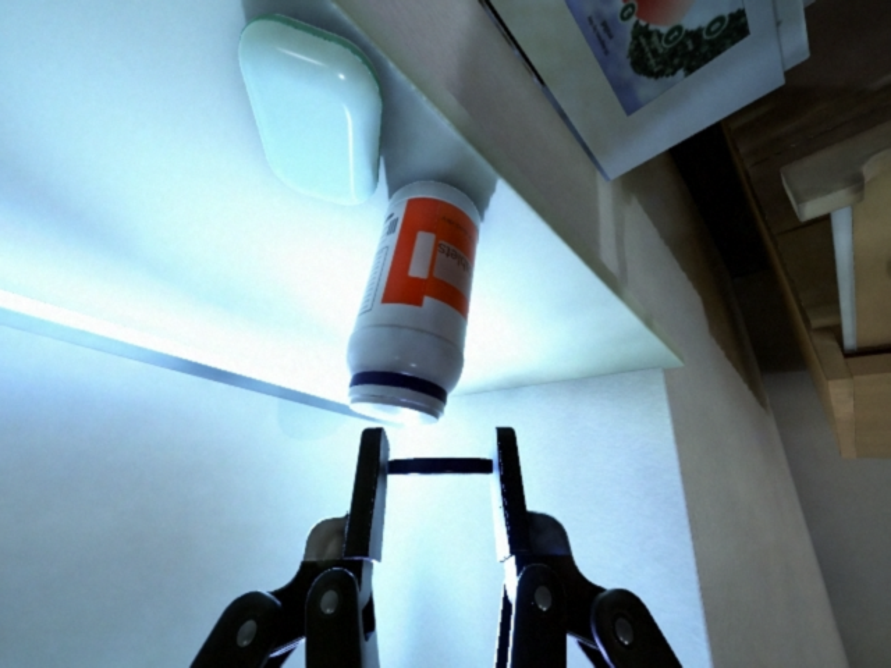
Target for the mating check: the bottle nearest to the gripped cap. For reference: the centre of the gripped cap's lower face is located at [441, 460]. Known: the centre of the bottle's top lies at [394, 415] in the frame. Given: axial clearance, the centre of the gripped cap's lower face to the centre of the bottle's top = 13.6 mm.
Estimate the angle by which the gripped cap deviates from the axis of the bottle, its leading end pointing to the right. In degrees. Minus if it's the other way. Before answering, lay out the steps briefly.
Leading end at [441, 460]
10 mm back along its center line: [441, 490]
If it were straight, that would be at [437, 490]
The difference has a component of 3.9 px to the right
At about 2.81 px/mm, that's 3.9 / 2.81 = 1.4 mm
Its tail end leans asin(1.4 / 10) = 8° that way, so its leading end points to the left
Answer: -8

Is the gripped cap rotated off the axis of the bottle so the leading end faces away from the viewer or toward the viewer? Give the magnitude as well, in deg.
0°

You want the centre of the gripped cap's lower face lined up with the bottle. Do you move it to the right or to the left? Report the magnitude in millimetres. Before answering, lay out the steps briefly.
Leading end at [441, 460], bottle at [394, 415]
Gap along the axis ≈ 13.6 mm
Pushed straight on, it lands at [446, 422]
Its miss has a component of 52.5 px to the right
Scale that way ≈ 2.58 px/mm
Offset = 52.5 / 2.58 = 20.3 mm
Answer: 20.3 mm left
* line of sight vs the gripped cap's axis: 87°
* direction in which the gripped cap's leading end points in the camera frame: [0.00, -0.91, 0.42]
